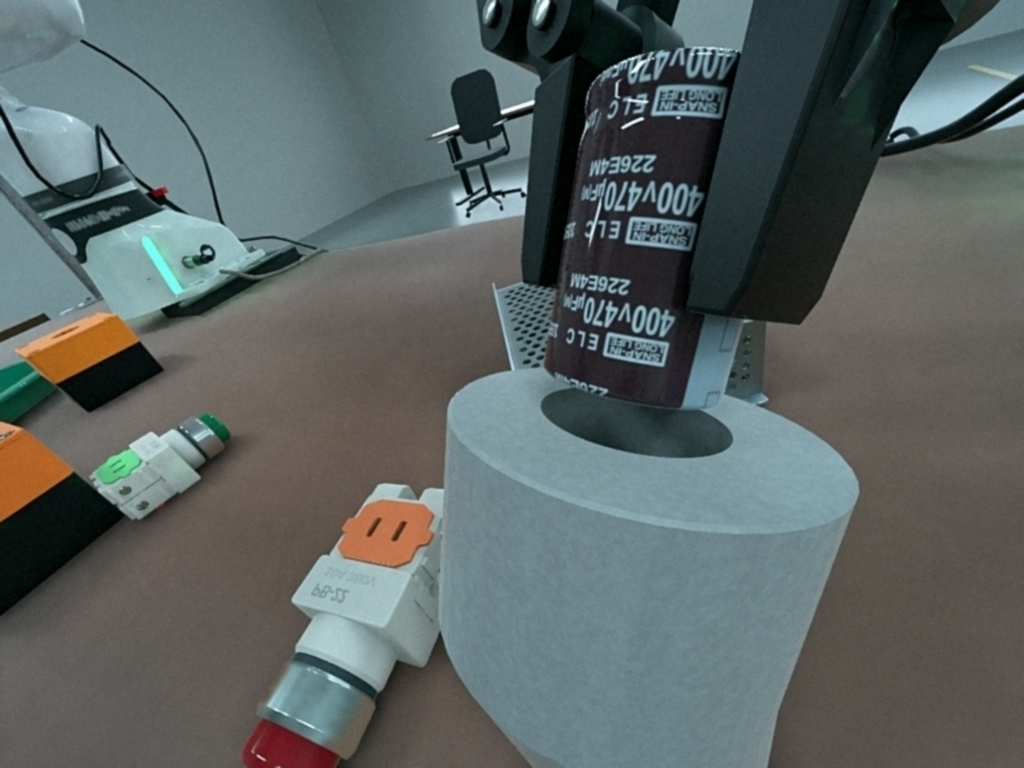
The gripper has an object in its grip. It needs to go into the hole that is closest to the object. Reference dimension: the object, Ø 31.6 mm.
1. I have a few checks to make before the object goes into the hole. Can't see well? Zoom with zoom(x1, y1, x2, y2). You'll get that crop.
zoom(250, 0, 860, 610)
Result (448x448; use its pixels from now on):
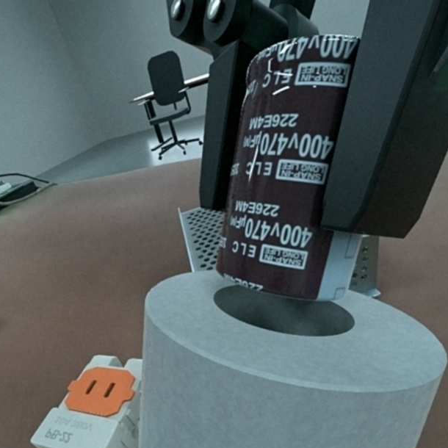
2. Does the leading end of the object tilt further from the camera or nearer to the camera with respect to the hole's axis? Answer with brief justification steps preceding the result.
If it were straight, the object would be seen about 75° from end-on
It's seen about 79° from end-on
Its tail end leans 79 - 75 = 4° further from the camera, so its leading end points nearer to the camera
Final answer: nearer
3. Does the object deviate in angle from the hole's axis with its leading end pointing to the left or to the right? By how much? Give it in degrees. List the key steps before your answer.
Leading end at (277, 281)
50 mm back along its center line: (326, 54)
If it were straight, that would be at (318, 47)
The difference has a component of 9.4 px to the right
At about 5.12 px/mm, that's 9.4 / 5.12 = 1.8 mm
Its tail end leans asin(1.8 / 50) = 2° that way, so its leading end points to the left
Final answer: left, 2°
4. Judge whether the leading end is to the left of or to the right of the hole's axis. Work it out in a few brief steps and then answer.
Leading end at (277, 281), hole at (280, 305)
Gap along the axis ≈ 5.6 mm
Pushed straight in, it lands at (273, 302)
Its miss has a component of 7.3 px to the left
Scale that way ≈ 4.1 px/mm
Offset = 7.3 / 4.1 = 1.8 mm
Final answer: left
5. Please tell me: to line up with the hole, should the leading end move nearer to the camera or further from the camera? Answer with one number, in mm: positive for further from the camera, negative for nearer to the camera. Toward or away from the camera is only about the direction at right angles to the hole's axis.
-0.9
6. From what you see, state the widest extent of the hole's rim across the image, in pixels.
144 px
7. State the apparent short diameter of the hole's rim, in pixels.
45 px
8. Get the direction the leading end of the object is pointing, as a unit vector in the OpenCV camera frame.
[-0.14, 0.96, 0.24]
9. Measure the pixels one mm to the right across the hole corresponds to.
4.1
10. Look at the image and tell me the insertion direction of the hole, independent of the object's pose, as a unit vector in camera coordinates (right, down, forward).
[-0.09, 0.95, 0.29]
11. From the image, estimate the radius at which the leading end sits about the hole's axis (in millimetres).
2.0 mm
